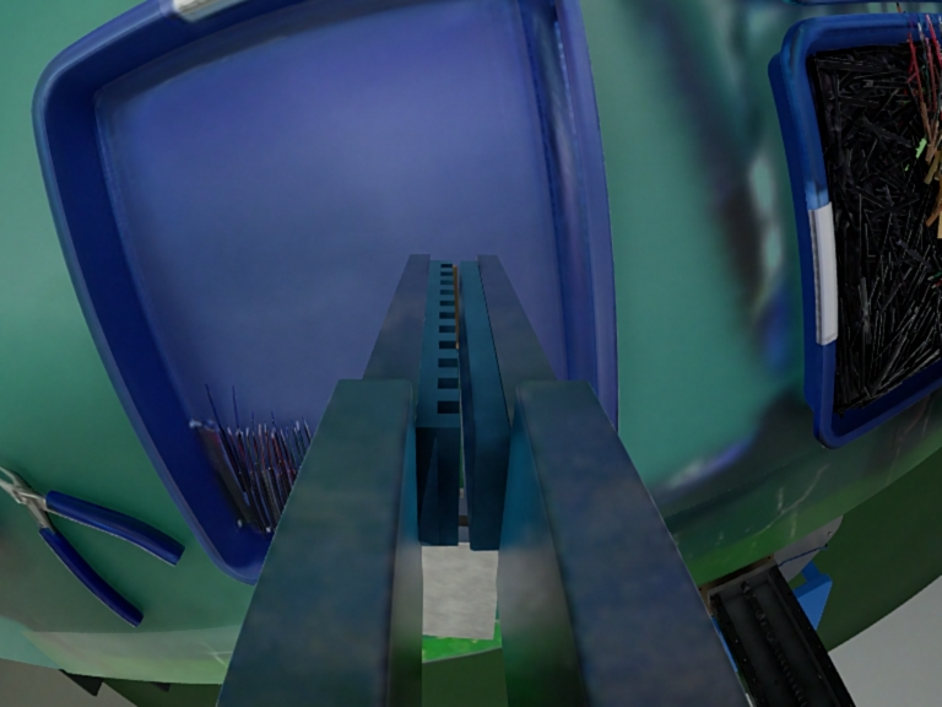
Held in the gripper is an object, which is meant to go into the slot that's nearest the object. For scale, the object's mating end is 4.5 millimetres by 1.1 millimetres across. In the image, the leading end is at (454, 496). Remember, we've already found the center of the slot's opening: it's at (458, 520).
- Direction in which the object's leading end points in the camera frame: [-0.01, 0.89, 0.45]
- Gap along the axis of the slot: 0.7 mm
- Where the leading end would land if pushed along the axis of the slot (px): (454, 498)
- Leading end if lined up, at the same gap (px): (458, 518)
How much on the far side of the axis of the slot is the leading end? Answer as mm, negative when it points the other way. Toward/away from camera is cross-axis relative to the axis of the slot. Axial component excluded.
7.1
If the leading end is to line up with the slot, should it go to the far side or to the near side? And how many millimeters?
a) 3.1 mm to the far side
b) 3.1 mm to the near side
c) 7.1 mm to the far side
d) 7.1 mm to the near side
d
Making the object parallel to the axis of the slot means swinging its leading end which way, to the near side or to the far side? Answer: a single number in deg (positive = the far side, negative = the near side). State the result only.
-2
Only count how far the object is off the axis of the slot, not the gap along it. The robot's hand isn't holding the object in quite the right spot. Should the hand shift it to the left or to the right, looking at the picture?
It should shift it to the right.
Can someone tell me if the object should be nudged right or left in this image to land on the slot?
It should be nudged right.
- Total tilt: 2 degrees
